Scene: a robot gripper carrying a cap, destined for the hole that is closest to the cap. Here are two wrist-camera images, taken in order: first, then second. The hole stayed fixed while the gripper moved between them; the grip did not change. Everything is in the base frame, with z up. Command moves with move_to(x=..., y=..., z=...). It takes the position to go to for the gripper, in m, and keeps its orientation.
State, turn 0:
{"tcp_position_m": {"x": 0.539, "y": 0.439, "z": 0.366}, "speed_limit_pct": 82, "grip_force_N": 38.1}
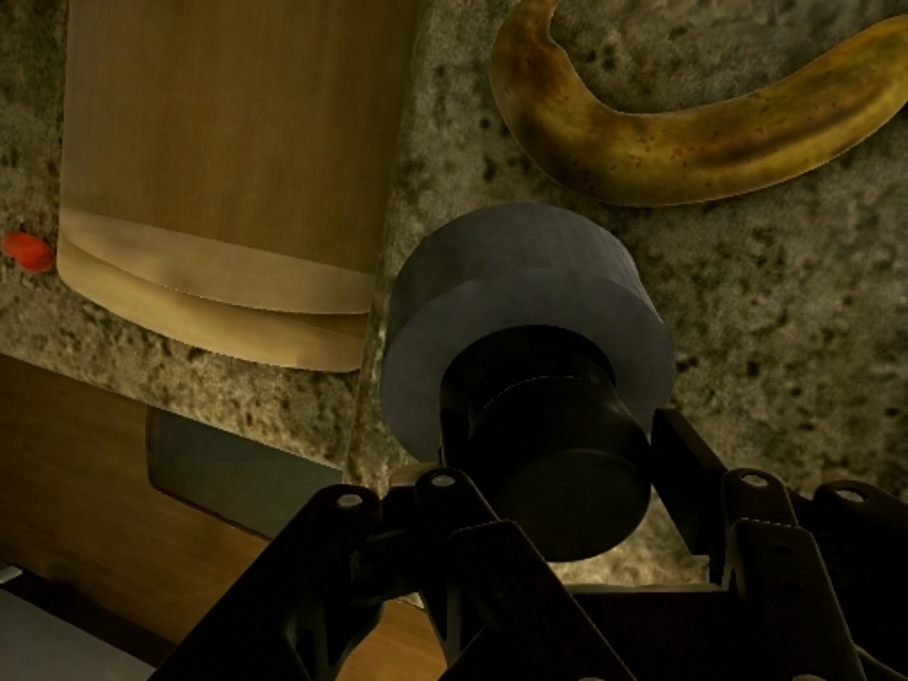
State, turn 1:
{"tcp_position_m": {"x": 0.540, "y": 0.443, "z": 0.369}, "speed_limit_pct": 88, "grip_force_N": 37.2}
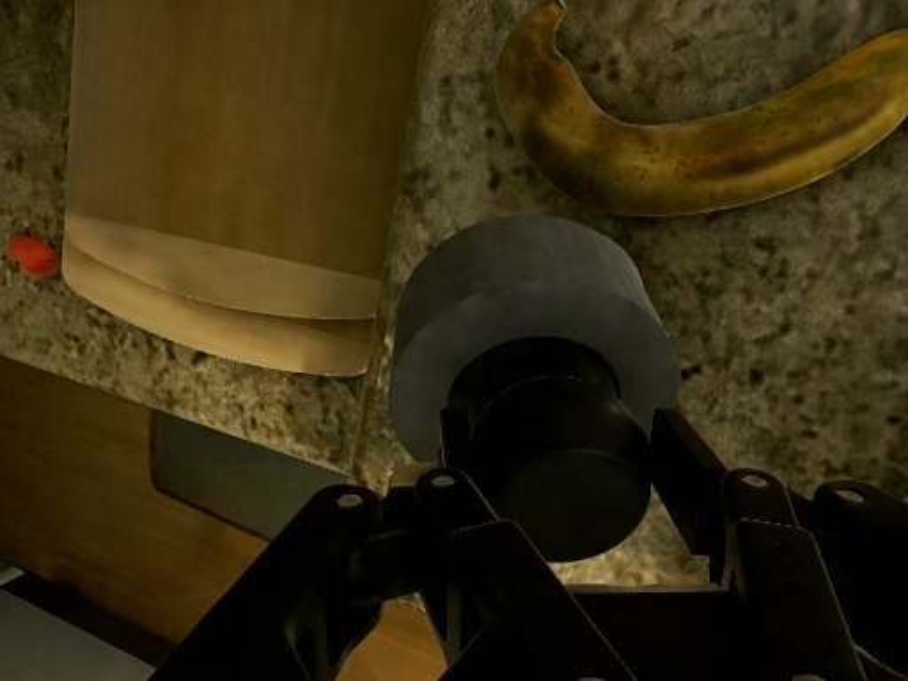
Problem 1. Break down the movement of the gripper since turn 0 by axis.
{"x": 0.001, "y": 0.004, "z": 0.003}
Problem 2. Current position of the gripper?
{"x": 0.540, "y": 0.443, "z": 0.369}
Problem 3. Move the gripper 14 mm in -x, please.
move_to(x=0.526, y=0.443, z=0.369)
